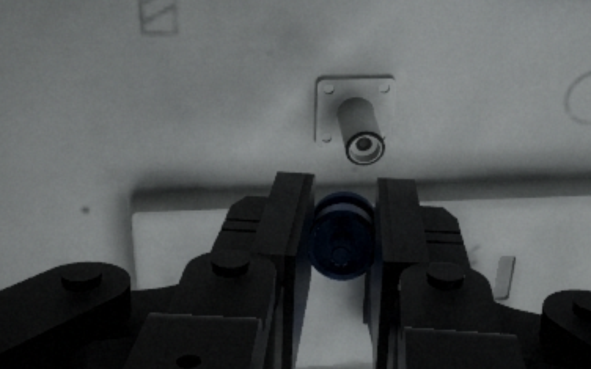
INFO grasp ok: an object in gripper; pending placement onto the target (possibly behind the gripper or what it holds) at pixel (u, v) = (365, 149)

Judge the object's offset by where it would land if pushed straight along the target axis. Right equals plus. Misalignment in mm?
-7.8 mm
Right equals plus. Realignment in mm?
7.8 mm
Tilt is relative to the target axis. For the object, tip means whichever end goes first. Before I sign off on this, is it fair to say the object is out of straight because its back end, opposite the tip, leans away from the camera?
No
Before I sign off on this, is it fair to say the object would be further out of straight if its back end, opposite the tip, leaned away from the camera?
No
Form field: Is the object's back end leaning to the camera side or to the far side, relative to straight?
The back end leans 25.2° to the camera side.
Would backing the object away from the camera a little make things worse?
Yes
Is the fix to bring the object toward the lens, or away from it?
Toward the lens, 1.9 mm.
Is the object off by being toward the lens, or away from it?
Away from the lens, 1.9 mm.
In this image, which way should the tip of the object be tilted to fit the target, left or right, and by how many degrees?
Left, 3.3 degrees
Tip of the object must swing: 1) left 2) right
1
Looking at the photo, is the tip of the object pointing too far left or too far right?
It's pointing too far right.
